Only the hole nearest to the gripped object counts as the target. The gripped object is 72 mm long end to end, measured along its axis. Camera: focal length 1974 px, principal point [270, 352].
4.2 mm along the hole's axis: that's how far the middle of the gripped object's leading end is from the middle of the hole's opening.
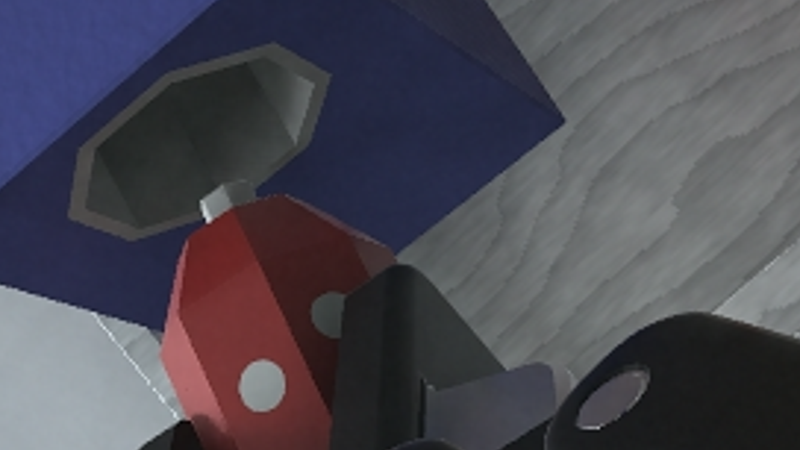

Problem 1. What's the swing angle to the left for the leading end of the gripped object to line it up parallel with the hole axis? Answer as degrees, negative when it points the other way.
4
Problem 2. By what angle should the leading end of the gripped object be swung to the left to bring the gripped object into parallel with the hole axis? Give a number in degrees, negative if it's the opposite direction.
4
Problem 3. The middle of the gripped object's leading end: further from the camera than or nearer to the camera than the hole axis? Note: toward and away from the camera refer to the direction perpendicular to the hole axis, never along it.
Further
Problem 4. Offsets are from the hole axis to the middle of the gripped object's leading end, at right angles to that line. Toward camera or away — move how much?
2.8 mm toward the camera.
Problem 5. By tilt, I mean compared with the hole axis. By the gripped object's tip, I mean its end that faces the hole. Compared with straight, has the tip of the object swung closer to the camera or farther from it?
closer
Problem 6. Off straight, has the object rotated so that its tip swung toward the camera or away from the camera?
Toward the camera
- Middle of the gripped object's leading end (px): [224, 194]
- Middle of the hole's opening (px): [199, 146]
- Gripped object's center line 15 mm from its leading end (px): [288, 330]
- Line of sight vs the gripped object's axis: 67°
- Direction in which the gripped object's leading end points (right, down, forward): [-0.40, -0.86, 0.31]
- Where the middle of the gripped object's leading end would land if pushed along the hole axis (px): [205, 160]
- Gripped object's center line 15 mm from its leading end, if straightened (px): [296, 319]
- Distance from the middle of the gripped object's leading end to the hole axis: 0.0029 m
